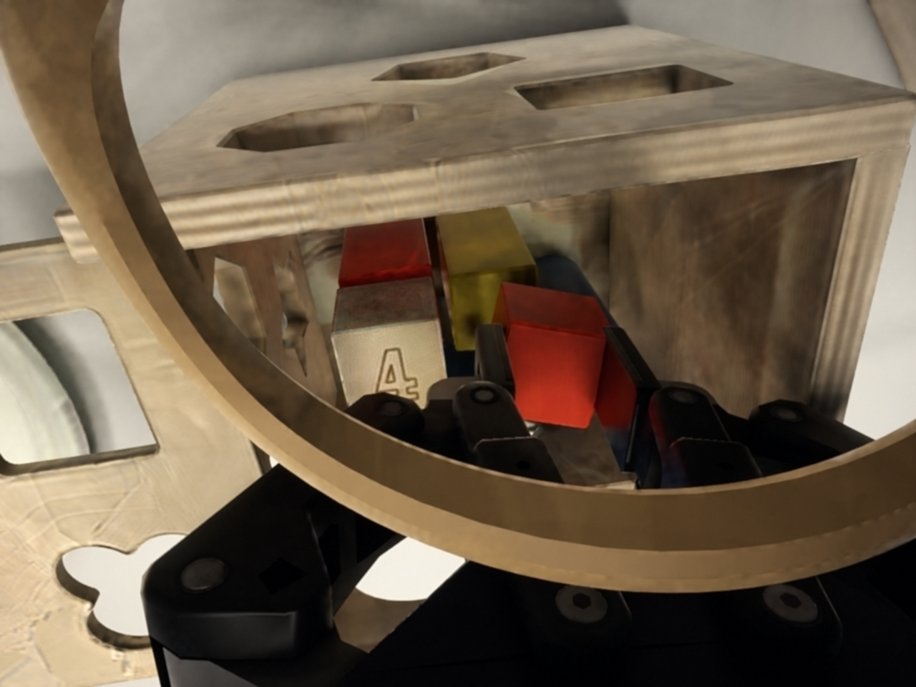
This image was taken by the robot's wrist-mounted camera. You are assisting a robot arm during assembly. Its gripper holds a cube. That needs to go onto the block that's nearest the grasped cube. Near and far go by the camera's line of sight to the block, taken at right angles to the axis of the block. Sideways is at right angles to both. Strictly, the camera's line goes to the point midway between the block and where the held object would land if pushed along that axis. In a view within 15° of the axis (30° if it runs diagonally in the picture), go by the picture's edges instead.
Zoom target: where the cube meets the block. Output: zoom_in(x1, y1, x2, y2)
zoom_in(370, 190, 670, 490)
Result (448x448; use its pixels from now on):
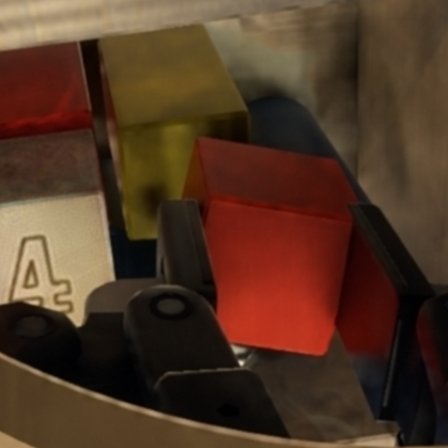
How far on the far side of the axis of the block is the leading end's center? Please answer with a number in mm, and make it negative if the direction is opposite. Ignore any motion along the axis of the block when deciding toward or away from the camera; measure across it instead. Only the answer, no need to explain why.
3.7
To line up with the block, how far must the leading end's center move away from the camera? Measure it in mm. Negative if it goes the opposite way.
-3.7
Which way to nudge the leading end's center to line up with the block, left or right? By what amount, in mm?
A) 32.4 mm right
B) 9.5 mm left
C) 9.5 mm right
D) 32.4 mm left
B
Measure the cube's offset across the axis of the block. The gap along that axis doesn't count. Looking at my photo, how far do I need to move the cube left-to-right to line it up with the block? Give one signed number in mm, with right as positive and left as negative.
-9.5 mm
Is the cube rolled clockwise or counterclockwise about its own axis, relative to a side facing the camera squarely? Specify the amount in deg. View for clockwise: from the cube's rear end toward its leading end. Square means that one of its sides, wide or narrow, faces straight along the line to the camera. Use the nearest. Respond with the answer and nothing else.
27.7 degrees clockwise
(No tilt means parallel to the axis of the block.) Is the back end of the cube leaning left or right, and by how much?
Left, 3.7°
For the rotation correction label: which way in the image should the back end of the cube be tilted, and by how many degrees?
Right, 3.7°
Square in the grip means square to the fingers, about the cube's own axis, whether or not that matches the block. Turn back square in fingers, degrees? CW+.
-8.8°
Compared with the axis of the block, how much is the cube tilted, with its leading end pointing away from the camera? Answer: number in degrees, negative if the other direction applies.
4.3
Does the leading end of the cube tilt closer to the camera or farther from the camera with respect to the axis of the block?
farther
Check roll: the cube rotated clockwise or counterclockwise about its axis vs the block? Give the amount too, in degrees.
16.0 degrees clockwise
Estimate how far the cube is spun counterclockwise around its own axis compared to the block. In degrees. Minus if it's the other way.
-16.0
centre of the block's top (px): (188, 180)
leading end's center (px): (249, 211)
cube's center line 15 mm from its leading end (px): (259, 247)
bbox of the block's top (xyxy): [115, 110, 255, 244]
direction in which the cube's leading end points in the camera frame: [-0.02, -0.46, 0.89]
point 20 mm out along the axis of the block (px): (204, 227)
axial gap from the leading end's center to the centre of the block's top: 14.5 mm
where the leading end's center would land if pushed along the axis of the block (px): (235, 178)
